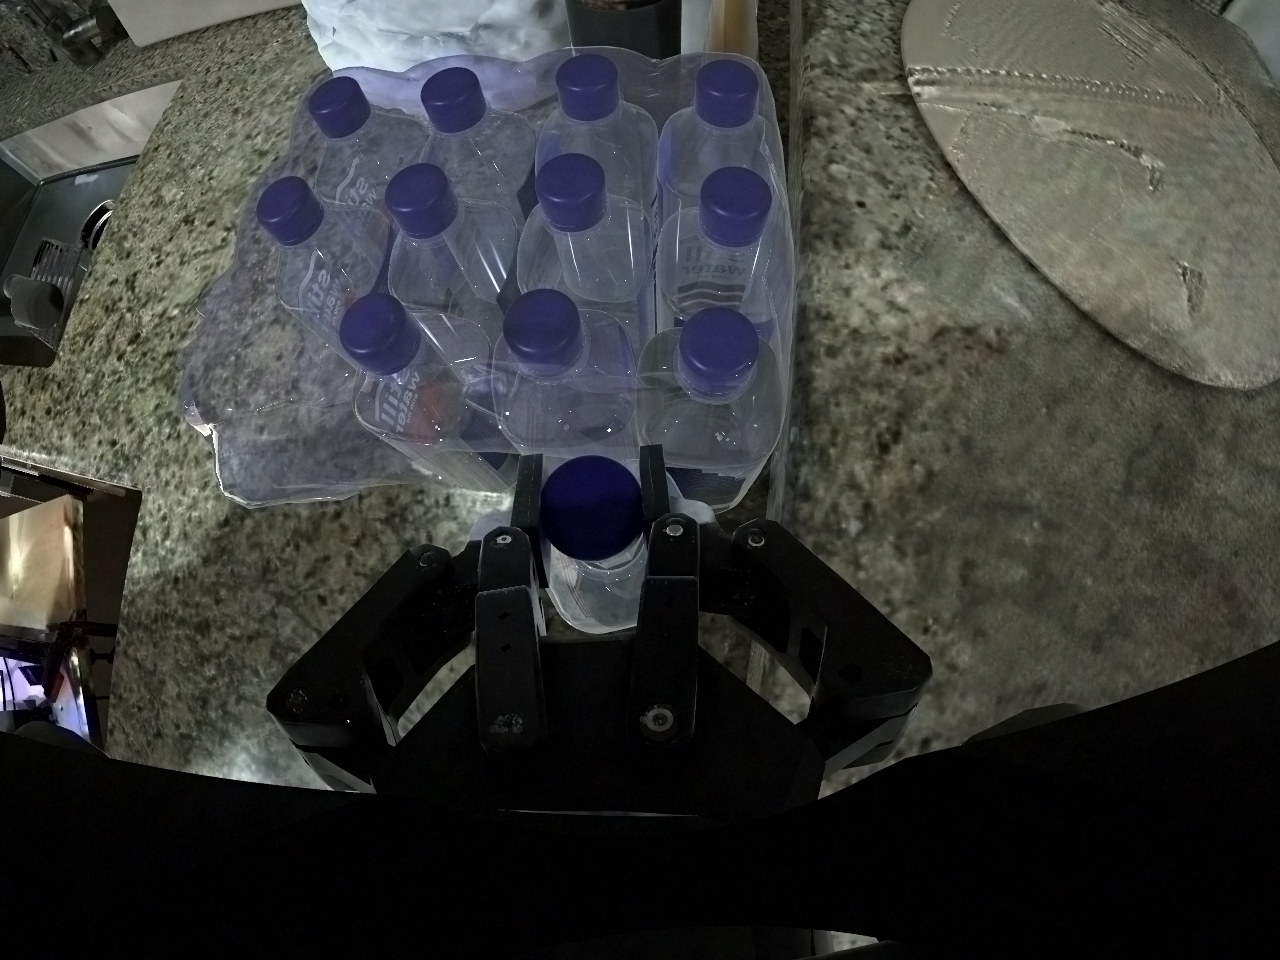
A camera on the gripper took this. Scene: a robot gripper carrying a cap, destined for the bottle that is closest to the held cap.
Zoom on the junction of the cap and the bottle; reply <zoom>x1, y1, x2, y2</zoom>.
<zoom>510, 420, 690, 600</zoom>
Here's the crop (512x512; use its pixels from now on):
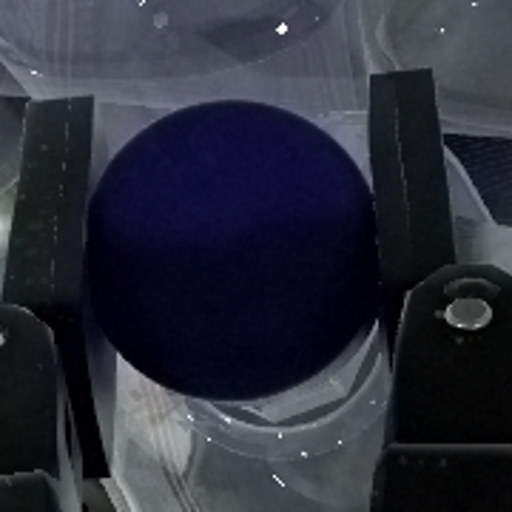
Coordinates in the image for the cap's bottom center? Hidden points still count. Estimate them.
(247, 266)
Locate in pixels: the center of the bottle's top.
(266, 304)
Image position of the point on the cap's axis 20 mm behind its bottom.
(226, 245)
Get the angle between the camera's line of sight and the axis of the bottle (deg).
9.2°
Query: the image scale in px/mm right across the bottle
9.0
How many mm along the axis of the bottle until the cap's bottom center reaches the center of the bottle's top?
Hard to tell from nearly end-on: about 0 to 16 mm. A look from the side would settle it.
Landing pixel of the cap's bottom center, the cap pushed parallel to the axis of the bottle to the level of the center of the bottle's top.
(259, 284)
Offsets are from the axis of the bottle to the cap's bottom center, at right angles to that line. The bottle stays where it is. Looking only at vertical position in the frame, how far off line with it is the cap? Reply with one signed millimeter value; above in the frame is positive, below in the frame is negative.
+2.2 mm
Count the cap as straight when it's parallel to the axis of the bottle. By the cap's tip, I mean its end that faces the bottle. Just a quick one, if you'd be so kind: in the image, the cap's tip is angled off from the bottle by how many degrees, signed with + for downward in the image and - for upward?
-3.1°
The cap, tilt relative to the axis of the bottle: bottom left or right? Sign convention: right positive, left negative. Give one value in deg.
0.1
